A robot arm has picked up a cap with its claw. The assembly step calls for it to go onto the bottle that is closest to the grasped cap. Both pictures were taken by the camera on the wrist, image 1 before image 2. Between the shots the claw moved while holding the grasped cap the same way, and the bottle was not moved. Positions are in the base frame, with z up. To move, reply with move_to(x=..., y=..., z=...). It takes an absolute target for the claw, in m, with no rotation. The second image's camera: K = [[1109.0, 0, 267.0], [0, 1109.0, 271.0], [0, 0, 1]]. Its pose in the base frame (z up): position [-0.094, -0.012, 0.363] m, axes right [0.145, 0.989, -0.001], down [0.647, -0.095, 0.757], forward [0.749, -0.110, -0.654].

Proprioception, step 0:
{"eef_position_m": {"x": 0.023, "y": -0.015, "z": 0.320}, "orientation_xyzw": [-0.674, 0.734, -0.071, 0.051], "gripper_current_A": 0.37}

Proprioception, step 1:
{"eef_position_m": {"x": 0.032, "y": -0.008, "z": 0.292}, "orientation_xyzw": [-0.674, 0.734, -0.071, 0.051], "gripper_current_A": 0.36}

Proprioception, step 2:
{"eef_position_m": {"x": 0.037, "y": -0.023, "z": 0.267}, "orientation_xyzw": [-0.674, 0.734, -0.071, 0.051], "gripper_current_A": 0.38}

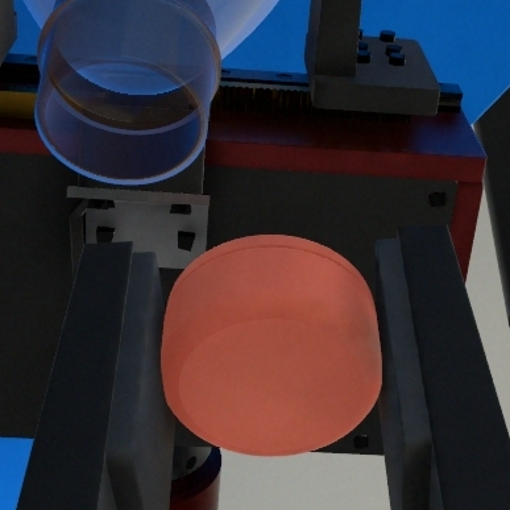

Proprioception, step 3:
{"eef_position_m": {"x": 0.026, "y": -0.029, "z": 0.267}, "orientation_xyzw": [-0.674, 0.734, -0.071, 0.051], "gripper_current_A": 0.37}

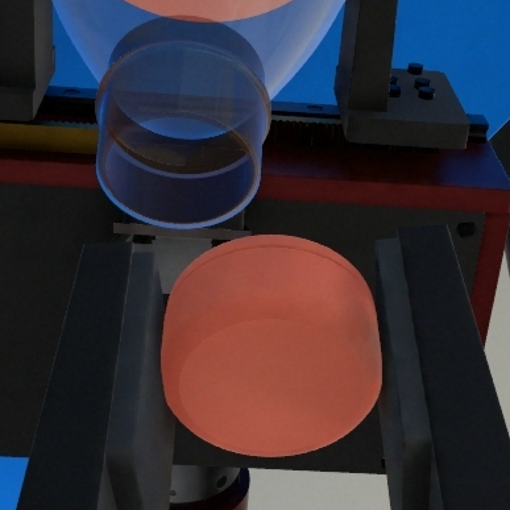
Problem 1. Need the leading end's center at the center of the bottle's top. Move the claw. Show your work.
Now at {"x": 0.026, "y": -0.029, "z": 0.267}
Move by {"x": -0.006, "y": -0.013, "z": -0.024}
x: 0.026 - 0.006 = 0.020
y: -0.029 - 0.013 = -0.042
z: 0.267 - 0.024 = 0.243
Answer: move_to(x=0.020, y=-0.042, z=0.243)

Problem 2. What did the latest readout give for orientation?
[-0.674, 0.734, -0.071, 0.051]

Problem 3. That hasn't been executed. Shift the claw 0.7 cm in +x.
move_to(x=0.033, y=-0.029, z=0.267)
